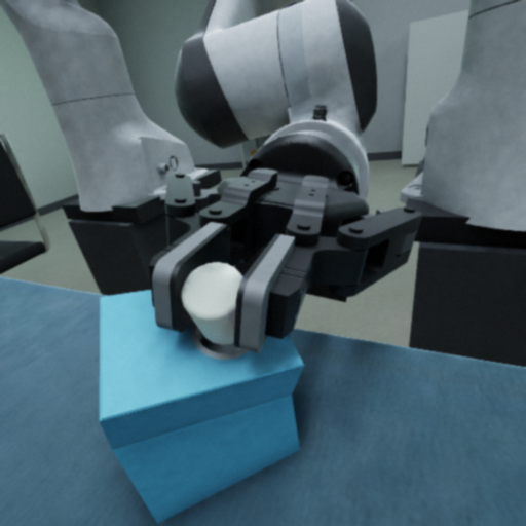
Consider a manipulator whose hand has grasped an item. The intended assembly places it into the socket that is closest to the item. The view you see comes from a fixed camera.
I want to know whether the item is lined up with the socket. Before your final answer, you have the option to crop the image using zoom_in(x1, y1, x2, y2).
zoom_in(150, 240, 280, 370)
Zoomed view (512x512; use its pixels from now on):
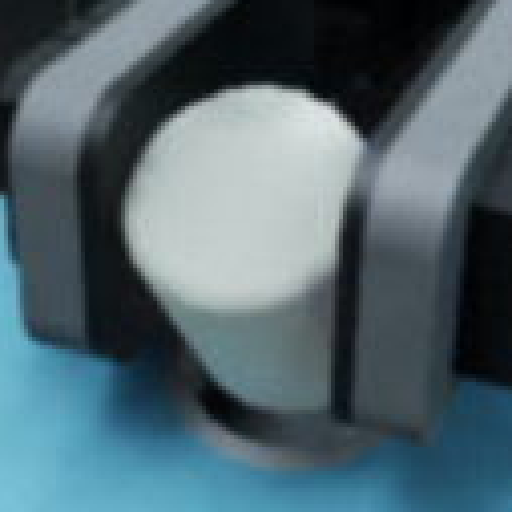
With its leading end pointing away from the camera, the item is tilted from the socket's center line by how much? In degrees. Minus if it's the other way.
16.8
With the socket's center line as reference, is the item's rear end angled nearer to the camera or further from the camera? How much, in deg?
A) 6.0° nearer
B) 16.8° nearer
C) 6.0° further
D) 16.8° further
B
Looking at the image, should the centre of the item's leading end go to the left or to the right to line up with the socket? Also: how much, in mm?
0 mm
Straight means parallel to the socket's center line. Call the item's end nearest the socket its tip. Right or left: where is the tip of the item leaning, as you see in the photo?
right
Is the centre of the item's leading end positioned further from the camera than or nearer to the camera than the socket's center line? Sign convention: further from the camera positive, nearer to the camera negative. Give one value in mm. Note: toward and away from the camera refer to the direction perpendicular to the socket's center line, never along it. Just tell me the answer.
0
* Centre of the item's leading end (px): [300, 312]
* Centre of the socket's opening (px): [291, 353]
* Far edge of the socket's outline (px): [301, 270]
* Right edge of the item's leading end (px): [405, 313]
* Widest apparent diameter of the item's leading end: 213 px
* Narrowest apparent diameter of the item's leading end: 191 px
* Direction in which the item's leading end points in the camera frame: [0.08, 0.54, 0.84]
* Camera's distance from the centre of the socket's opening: 10.8 cm
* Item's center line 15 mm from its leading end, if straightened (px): [314, 185]
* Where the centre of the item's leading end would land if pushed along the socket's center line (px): [296, 350]
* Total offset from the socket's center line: 0 mm
